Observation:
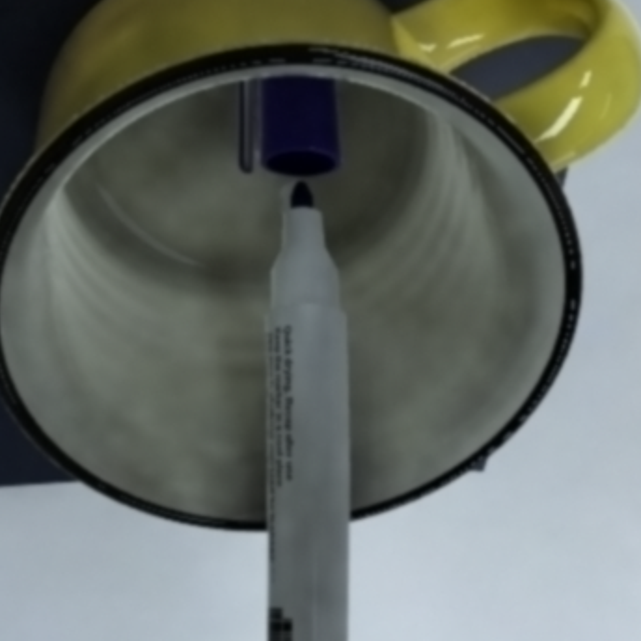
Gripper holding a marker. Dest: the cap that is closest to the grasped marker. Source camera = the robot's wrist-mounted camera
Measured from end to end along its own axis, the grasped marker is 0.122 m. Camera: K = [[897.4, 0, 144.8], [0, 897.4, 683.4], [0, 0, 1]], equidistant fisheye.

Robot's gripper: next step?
Swing the marker's back end 5° away from the camera, pivoting on its leading end. Then guide it straight in.
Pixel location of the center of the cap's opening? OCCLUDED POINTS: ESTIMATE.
(300, 163)
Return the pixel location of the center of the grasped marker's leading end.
(300, 181)
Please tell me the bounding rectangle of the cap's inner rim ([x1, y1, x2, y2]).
[266, 150, 335, 175]
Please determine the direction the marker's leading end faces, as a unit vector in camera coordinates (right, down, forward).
[0.01, -1.00, -0.10]
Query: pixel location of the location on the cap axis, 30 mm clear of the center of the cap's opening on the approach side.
(304, 310)
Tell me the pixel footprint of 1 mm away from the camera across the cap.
1.9
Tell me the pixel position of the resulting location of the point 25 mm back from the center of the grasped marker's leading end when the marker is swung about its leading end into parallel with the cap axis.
(303, 302)
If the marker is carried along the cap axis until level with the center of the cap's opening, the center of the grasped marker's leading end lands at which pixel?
(300, 167)
